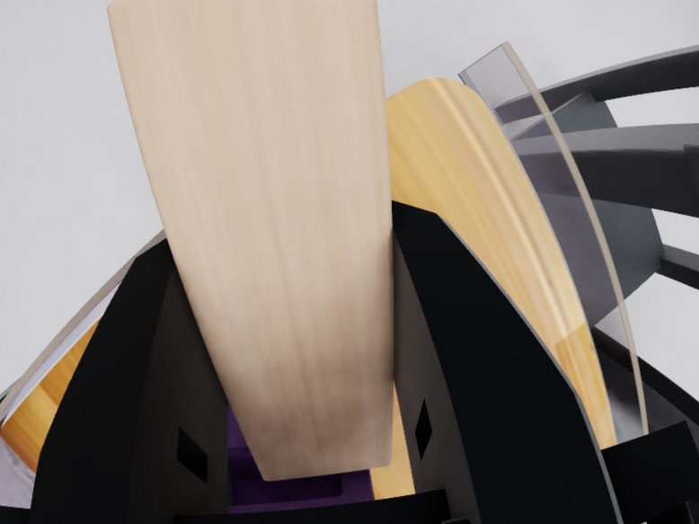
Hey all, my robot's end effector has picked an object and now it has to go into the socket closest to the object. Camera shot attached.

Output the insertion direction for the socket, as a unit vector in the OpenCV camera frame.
[0.10, 0.75, 0.65]
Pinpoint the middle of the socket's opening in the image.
(275, 471)
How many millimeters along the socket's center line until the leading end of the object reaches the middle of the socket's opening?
3 mm
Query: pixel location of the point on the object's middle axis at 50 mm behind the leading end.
(286, 251)
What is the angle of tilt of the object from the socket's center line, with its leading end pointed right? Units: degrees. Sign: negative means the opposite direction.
0
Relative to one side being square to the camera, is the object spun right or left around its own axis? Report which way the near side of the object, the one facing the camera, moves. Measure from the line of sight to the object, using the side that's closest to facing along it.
left
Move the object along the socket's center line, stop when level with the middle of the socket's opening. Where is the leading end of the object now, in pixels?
(326, 456)
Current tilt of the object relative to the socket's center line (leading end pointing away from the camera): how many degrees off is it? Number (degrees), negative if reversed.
0
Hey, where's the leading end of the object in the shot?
(324, 448)
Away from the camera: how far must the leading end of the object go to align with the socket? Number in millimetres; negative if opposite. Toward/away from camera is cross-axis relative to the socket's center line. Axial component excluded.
0
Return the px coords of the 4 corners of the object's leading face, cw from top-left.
(264, 430), (380, 415), (392, 467), (263, 483)
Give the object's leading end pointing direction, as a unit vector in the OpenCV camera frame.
[0.11, 0.75, 0.65]
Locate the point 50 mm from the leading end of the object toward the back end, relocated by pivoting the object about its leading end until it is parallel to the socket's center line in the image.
(290, 251)
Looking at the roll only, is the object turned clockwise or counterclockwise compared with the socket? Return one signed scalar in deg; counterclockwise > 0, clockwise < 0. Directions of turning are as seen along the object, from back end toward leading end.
0
